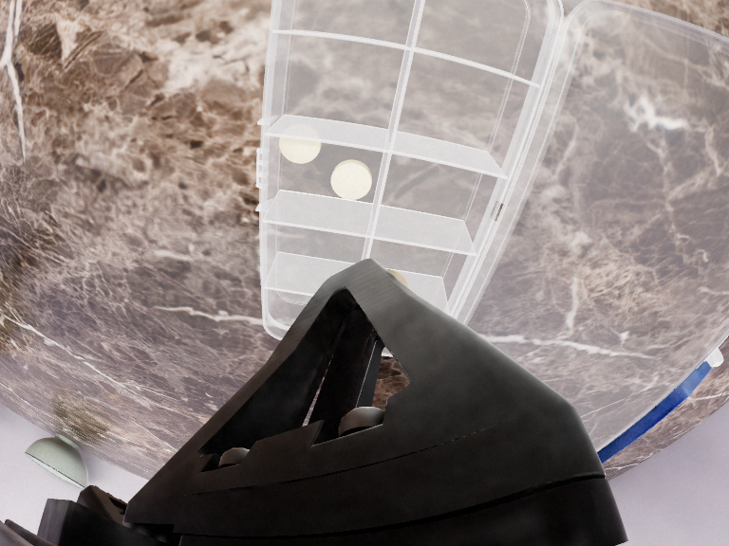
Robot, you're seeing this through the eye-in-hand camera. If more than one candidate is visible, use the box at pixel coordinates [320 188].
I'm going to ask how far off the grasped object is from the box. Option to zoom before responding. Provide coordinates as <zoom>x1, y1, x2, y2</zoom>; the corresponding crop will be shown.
<zoom>130, 20, 560, 450</zoom>
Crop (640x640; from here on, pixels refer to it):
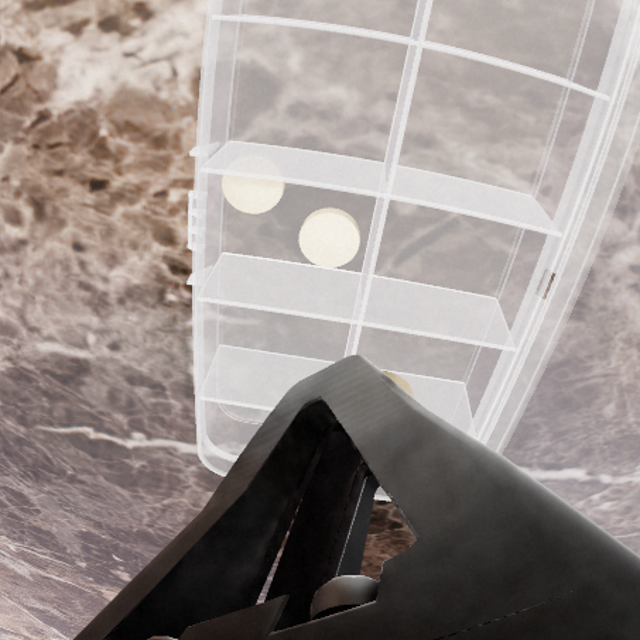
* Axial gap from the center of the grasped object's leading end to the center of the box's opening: 5 mm
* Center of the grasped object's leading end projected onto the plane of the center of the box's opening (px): (383, 370)
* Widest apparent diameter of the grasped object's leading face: 63 px
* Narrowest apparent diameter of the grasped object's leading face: 43 px
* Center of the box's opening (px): (283, 250)

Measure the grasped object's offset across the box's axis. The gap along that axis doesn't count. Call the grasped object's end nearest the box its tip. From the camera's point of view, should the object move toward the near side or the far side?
Toward the near side.

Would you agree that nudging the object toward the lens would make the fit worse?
No
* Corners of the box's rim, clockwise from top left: (200, 172), (384, 198), (358, 321), (197, 297)
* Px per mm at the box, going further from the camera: 5.2
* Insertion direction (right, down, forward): [0.04, -0.63, 0.77]
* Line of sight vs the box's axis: 27°
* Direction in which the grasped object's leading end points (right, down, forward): [0.24, -0.69, 0.68]
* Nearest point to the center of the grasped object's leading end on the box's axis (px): (278, 263)
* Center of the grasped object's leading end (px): (383, 387)

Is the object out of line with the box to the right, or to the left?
right

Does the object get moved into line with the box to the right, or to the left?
left

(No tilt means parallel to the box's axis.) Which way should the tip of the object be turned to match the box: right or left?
Left

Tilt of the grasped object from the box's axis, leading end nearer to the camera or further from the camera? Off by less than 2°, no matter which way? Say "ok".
Nearer

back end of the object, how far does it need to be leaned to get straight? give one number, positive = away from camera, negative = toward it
-7°
